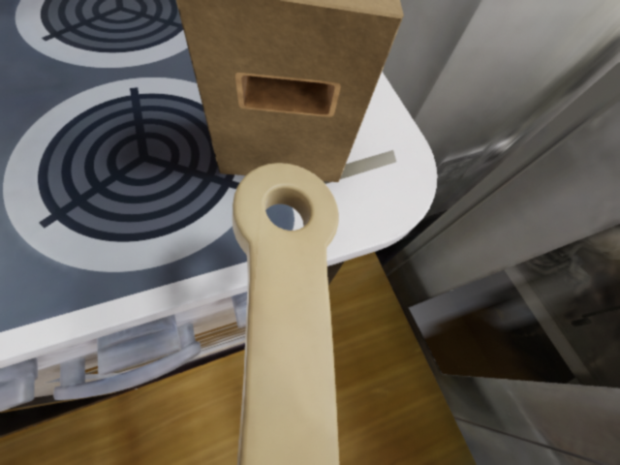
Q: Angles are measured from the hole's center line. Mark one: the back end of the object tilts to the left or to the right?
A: right
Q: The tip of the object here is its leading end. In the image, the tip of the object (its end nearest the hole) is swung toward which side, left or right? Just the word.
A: left
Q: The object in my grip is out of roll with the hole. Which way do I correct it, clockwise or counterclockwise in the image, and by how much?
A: Counterclockwise, by 8°.
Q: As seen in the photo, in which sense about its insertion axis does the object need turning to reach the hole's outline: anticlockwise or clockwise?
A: anticlockwise
